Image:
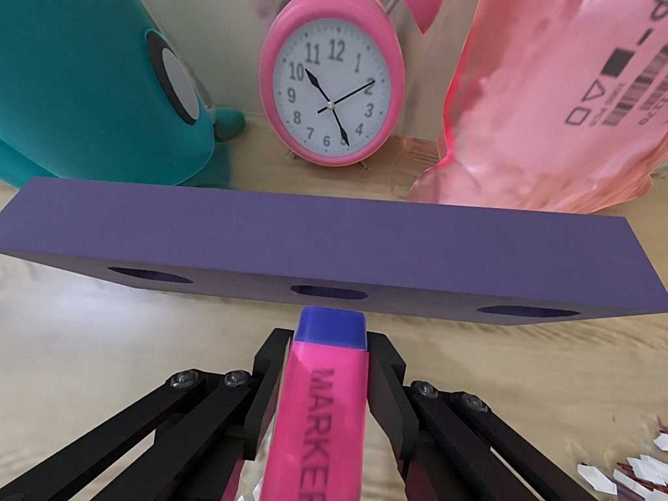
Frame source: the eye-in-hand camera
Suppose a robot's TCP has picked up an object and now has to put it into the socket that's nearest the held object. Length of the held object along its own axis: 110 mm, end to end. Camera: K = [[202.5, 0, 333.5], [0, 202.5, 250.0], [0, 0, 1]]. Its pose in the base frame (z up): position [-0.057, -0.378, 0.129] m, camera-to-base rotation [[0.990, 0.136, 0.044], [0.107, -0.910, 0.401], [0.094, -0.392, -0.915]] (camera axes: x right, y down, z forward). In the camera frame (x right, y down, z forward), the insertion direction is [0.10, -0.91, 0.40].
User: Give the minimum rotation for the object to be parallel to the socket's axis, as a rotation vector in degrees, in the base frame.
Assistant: [4, 0, 1]
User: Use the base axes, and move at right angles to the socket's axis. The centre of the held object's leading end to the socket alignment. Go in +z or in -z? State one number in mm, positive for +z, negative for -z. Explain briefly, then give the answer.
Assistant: Move right ≈ -2.5 mm, along [1.00, 0.01, 0.06]
Move away from the camera ≈ 0.0 mm, along [0.06, 0.00, -1.00]
z: -2.5 × 0.06 + 0.0 × -1.0 = -0.2 mm
=> -0.2
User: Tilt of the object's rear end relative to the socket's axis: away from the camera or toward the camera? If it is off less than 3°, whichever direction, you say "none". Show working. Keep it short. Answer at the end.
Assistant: Leading end at (333, 312)
30 mm back along its center line: (322, 416)
If it were straight, that would be at (323, 414)
The difference has a component of 2.4 px toward the camera
At about 1.16 px/mm, that's 2.4 / 1.16 = 2.1 mm
Its rear end leans asin(2.1 / 30) = 4° that way, so its leading end points away from the camera
=> Toward
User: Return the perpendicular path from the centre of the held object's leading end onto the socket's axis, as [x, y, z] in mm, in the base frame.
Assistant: [-2.5, 0.0, -0.2]
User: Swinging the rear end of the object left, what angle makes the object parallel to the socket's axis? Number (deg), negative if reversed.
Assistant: -1
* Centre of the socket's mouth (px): (328, 293)
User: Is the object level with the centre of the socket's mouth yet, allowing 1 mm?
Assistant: No
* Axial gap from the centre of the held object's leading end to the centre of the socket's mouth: 6.7 mm
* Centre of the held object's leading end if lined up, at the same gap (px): (326, 311)
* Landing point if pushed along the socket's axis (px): (335, 293)
